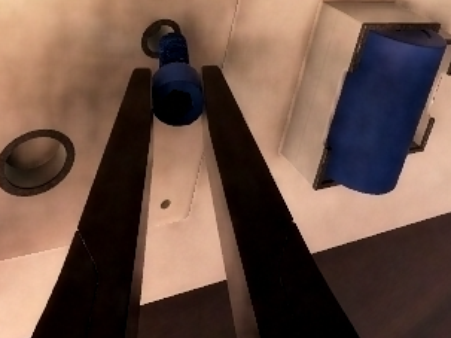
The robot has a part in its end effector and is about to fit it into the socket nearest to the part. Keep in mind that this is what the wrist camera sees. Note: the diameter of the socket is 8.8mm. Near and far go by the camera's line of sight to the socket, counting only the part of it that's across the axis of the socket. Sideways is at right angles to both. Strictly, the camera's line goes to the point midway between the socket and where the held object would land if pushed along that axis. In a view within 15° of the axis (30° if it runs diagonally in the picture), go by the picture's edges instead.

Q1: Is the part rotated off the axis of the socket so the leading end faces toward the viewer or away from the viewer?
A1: away

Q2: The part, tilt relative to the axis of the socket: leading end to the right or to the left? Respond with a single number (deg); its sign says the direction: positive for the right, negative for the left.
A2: +17

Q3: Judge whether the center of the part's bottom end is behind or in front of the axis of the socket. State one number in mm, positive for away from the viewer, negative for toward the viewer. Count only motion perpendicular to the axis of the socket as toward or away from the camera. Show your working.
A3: Leading end at (172, 44), socket at (161, 39)
Gap along the axis ≈ 2.1 mm
Pushed straight in, it lands at (170, 41)
Its miss has a component of 7.2 px away from the viewer
Scale that way ≈ 2.76 px/mm
Offset = 7.2 / 2.76 = 2.6 mm
Answer: +2.6

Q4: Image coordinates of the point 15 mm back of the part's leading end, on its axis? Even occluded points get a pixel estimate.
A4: (175, 73)

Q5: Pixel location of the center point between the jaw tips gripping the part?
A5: (170, 73)

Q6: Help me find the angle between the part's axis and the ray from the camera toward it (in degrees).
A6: 29

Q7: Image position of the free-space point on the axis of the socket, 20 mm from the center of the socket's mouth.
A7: (193, 75)

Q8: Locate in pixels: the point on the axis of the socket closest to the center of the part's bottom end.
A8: (164, 42)
